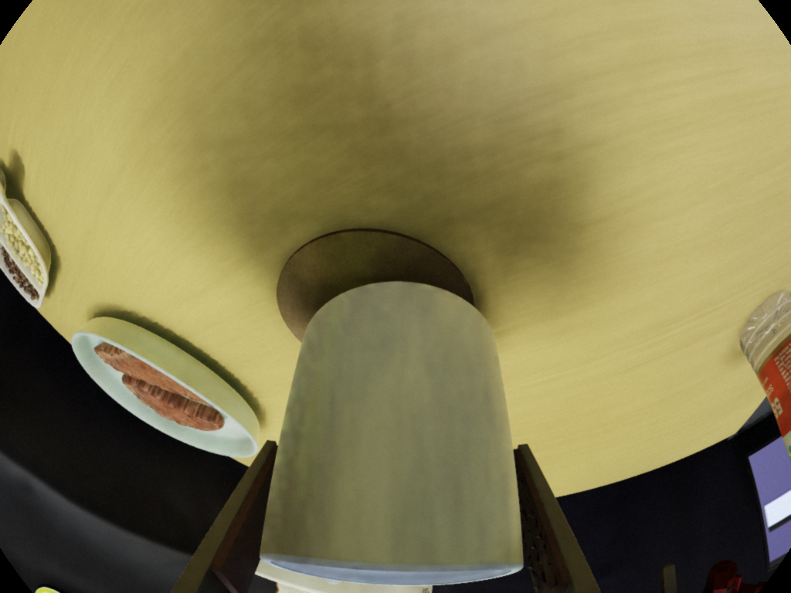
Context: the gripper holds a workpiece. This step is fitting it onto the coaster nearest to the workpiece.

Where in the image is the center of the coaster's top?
(372, 318)
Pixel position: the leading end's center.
(399, 360)
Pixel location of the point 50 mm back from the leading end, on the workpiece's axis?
(395, 463)
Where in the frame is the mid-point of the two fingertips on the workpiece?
(395, 471)
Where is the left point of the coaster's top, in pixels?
(276, 303)
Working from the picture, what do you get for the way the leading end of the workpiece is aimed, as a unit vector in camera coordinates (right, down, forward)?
[0.03, -0.59, 0.81]
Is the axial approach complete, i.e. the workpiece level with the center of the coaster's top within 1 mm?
no
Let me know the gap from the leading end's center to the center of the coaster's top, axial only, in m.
0.0233 m
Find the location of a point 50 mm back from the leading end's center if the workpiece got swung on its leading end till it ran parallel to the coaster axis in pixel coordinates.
(387, 468)
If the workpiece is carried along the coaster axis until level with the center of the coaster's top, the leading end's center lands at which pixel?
(403, 321)
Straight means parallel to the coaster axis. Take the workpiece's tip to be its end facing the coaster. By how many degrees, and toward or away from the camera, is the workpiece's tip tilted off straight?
7.3 degrees, away from the camera.
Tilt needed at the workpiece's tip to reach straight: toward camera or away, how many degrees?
Toward, 7.3°
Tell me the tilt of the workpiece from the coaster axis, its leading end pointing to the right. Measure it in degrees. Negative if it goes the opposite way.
-2.5
